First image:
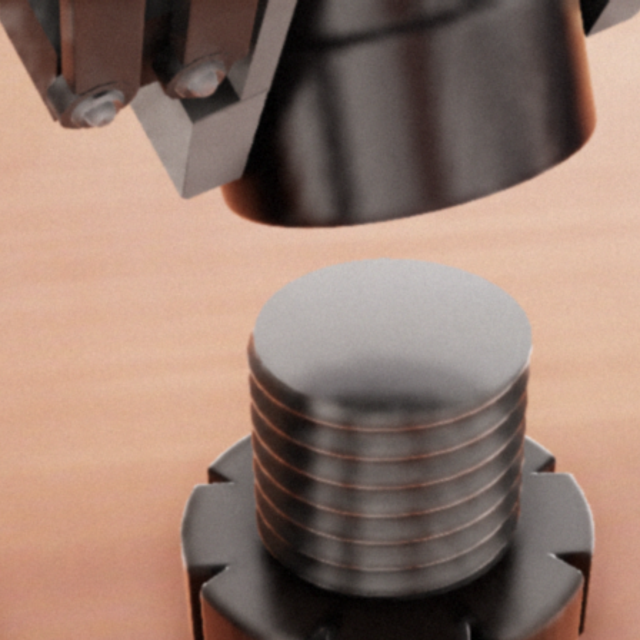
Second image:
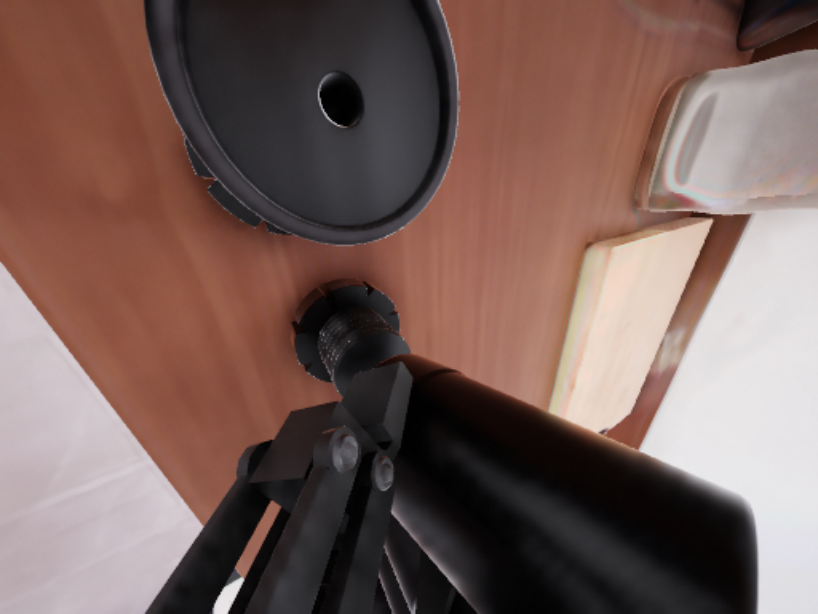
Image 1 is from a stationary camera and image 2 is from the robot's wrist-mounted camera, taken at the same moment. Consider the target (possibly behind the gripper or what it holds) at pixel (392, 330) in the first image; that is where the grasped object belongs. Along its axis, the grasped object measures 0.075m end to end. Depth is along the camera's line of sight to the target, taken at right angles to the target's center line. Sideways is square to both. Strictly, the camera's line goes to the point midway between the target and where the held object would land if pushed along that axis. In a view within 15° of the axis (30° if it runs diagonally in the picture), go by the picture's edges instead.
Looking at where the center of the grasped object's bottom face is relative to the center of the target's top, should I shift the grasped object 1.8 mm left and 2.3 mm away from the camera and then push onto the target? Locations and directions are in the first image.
No. Swing the grasped object's tail end 12.4 degrees right and 9.8 degrees toward the camera, pivoting on its leading end. Then make that move, and slide it straight on.
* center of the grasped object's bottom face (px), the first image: [409, 157]
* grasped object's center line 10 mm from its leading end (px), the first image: [390, 71]
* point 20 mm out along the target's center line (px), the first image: [393, 184]
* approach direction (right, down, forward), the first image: [-0.01, 0.80, 0.61]
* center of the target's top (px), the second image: [375, 369]
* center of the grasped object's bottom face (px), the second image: [396, 413]
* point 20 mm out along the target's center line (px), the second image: [397, 398]
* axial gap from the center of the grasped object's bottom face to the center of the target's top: 24.6 mm
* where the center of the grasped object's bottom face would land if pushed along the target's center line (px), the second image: [370, 374]
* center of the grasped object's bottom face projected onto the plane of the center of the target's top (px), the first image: [406, 340]
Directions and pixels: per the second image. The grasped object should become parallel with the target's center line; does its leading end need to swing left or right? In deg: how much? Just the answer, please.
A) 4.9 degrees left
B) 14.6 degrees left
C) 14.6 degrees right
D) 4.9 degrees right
C
